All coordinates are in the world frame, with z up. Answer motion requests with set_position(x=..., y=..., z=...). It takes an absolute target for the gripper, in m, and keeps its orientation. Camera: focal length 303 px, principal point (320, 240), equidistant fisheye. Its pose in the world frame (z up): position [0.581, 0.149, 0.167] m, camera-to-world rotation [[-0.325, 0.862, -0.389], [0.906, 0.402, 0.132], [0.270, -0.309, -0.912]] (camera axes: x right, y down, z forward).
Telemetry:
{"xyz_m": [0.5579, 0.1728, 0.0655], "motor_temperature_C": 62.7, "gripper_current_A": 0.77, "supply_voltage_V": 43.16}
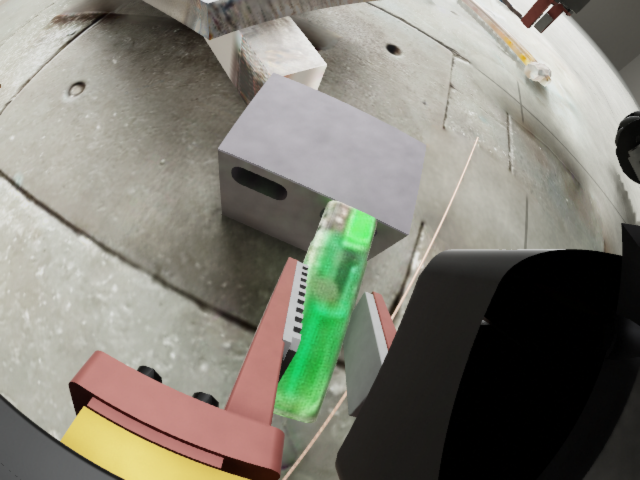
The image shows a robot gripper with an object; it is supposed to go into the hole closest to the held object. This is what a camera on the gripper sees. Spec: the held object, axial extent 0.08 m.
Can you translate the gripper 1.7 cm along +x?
set_position(x=0.5749, y=0.1728, z=0.0655)
